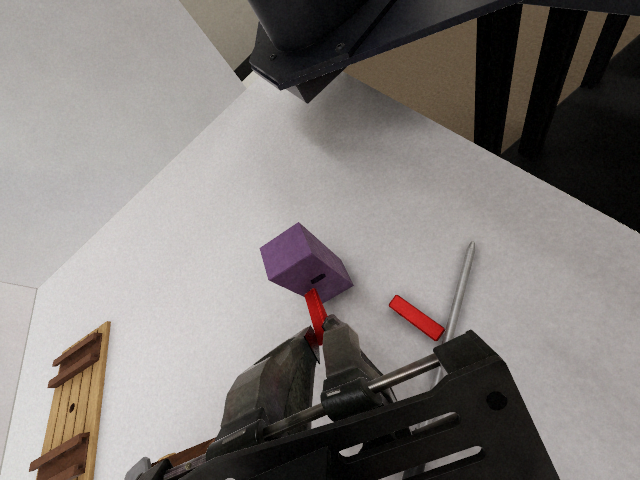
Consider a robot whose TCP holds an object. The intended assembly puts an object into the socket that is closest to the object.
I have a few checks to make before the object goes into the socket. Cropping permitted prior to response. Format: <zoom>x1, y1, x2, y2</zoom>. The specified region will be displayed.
<zoom>260, 260, 360, 360</zoom>
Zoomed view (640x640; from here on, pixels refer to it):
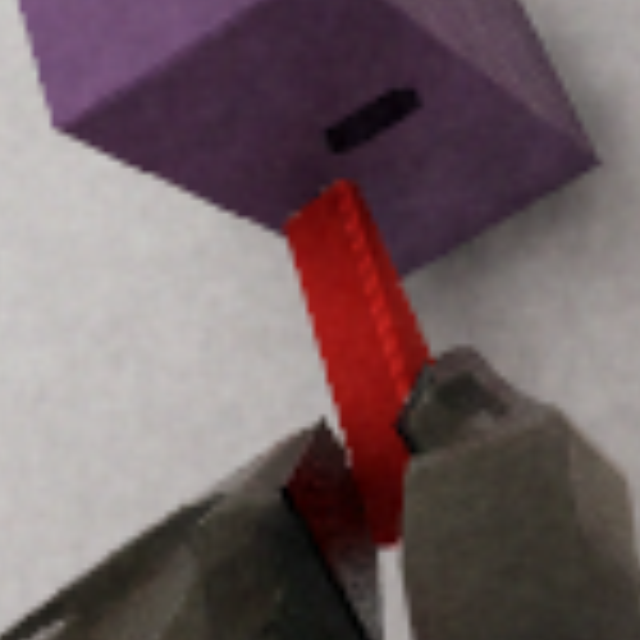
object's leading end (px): [317, 199]
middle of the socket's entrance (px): [371, 120]
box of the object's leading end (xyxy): [280, 172, 355, 224]
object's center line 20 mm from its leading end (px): [370, 346]
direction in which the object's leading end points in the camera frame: [-0.33, -0.76, 0.56]
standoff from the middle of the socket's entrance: 3.1 mm
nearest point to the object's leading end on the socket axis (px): [380, 141]
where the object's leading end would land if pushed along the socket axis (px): [310, 178]

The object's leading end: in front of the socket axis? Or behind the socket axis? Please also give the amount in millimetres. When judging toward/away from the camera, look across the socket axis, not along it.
behind, 8.3 mm

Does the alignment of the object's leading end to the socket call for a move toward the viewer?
yes

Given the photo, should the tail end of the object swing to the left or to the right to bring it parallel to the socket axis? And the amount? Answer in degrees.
right, 1 degree

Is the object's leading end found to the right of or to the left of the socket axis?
left

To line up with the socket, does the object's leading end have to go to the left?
no

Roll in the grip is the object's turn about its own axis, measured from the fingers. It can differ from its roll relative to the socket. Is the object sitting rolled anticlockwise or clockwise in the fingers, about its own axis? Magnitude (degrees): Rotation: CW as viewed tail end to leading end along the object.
Hard to tell from this view: somewhere between 2 degrees clockwise and 29 degrees anticlockwise. I'd look again from closer, or from another side.

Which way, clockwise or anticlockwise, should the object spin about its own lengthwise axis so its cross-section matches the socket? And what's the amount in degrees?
Unclear from this view: probably between 39 degrees clockwise and 8 degrees clockwise. A closer look or another angle would help.
